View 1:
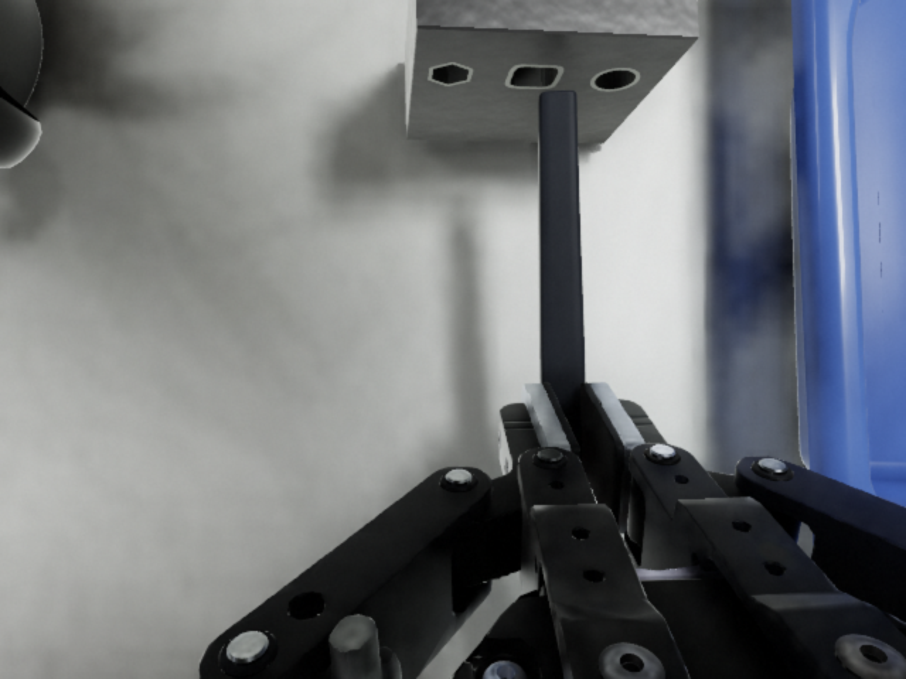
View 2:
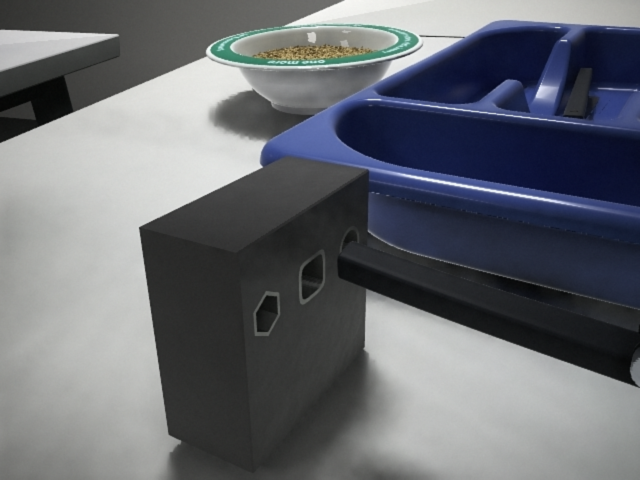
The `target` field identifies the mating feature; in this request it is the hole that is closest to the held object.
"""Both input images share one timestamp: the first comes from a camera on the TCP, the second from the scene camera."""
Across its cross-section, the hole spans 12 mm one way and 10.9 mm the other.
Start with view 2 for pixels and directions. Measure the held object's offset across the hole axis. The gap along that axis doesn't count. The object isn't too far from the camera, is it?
Yes, it is.
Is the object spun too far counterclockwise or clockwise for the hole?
Counterclockwise
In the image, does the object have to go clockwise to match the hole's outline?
Yes.
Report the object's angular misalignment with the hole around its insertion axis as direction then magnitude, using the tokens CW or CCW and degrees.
CCW 9
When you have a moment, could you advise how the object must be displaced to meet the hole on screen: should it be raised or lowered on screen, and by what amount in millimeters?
Lowered, 7.0 mm
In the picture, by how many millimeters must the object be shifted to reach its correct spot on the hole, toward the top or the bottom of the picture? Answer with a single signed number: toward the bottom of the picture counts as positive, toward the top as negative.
+7.0 mm
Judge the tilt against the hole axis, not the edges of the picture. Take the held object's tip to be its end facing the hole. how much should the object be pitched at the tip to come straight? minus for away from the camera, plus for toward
-3°
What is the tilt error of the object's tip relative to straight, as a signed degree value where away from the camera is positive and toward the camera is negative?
-3°
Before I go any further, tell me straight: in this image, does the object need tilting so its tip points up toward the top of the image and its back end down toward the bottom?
No
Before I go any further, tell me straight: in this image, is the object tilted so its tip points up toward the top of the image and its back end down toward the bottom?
Yes
